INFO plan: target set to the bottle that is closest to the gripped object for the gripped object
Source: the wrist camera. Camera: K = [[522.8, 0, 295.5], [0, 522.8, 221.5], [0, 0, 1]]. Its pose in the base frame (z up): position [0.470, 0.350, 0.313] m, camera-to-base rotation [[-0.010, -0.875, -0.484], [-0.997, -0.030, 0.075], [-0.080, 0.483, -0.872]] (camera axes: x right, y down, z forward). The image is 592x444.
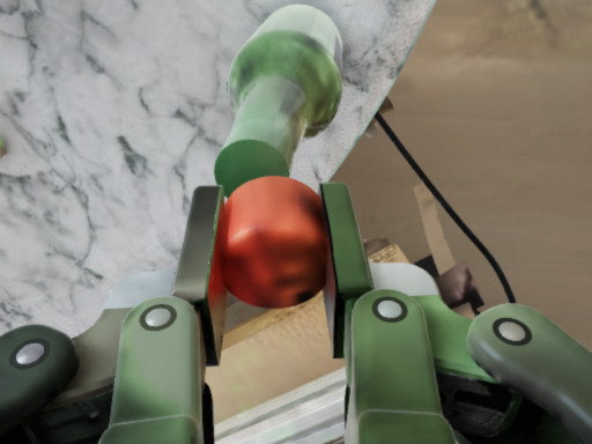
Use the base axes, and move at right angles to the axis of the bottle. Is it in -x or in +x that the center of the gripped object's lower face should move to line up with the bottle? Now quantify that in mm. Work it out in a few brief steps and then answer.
Move right ≈ -9.0 mm, along [-0.31, -0.95, 0.00]
Move away from the camera ≈ 2.1 mm, along [-0.95, 0.31, 0.00]
x: -9.0 × -0.31 + 2.1 × -0.95 = 0.8 mm
=> +x, 0.8 mm

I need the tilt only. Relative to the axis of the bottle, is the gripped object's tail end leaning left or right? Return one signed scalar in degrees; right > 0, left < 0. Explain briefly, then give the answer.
Leading end at x=274, y=218
10 mm back along its center line: x=275, y=246
If it were straight, that would be at x=269, y=240
The difference has a component of 7.7 px right
At about 4.48 px/mm, that's 7.7 / 4.48 = 1.7 mm
Its tail end leans asin(1.7 / 10) = 10° that way, so its leading end points left
=> 10

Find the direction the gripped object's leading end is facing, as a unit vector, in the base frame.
[0.17, 0.13, -0.98]

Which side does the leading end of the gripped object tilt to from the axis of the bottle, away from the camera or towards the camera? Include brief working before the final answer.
Leading end at x=274, y=218
10 mm back along its center line: x=275, y=246
If it were straight, that would be at x=269, y=240
The difference has a component of 4.5 px away from the camera
At about 3.8 px/mm, that's 4.5 / 3.8 = 1.2 mm
Its tail end leans asin(1.2 / 10) = 7° that way, so its leading end points towards the camera
=> Towards

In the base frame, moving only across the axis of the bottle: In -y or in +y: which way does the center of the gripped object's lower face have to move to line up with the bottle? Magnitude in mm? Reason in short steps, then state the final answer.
Move right ≈ -9.0 mm, along [-0.31, -0.95, 0.00]
Move away from the camera ≈ 2.1 mm, along [-0.95, 0.31, 0.00]
y: -9.0 × -0.95 + 2.1 × 0.31 = 9.2 mm
=> +y, 9.2 mm

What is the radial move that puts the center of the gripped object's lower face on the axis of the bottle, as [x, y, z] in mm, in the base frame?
[0.8, 9.2, 0.0]
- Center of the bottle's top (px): x=251, y=175
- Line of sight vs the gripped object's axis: 38 deg
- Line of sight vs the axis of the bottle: 26 deg
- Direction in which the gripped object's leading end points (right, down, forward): [-0.05, -0.62, 0.78]
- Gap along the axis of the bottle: 23.4 mm
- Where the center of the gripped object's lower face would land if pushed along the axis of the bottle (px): x=284, y=178
